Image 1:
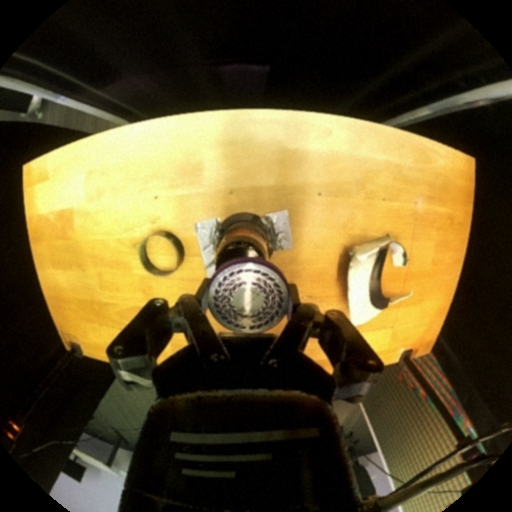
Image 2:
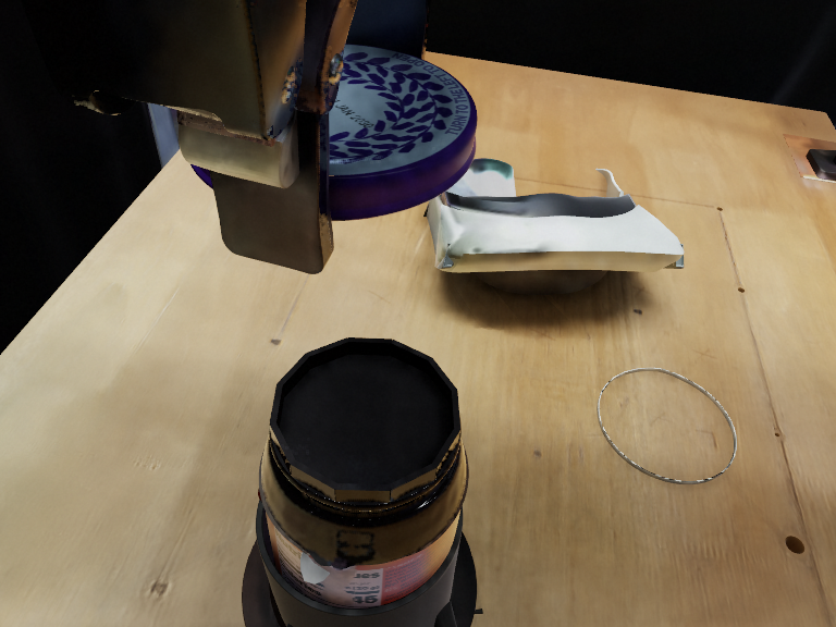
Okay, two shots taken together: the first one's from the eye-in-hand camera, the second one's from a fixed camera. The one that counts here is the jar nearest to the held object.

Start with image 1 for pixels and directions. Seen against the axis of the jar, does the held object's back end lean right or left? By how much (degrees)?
0 deg
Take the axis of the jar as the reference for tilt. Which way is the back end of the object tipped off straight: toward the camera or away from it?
The back end is tipped toward the camera.
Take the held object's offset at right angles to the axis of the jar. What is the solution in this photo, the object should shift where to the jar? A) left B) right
A
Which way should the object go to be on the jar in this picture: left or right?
left
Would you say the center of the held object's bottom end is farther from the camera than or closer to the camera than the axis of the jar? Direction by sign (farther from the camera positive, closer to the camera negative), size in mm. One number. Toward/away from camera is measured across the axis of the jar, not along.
-13.6
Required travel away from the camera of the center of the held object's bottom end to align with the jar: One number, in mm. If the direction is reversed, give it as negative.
13.6
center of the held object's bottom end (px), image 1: (248,295)
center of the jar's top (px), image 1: (240,270)
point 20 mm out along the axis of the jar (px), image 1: (238,277)
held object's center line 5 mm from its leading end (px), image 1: (248,298)
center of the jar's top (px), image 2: (366,405)
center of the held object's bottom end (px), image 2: (334,137)
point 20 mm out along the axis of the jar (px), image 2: (367,364)
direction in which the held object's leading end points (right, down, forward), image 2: [-0.05, 0.71, 0.70]
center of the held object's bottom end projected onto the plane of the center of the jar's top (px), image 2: (339,369)
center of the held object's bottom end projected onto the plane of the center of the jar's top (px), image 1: (250,260)
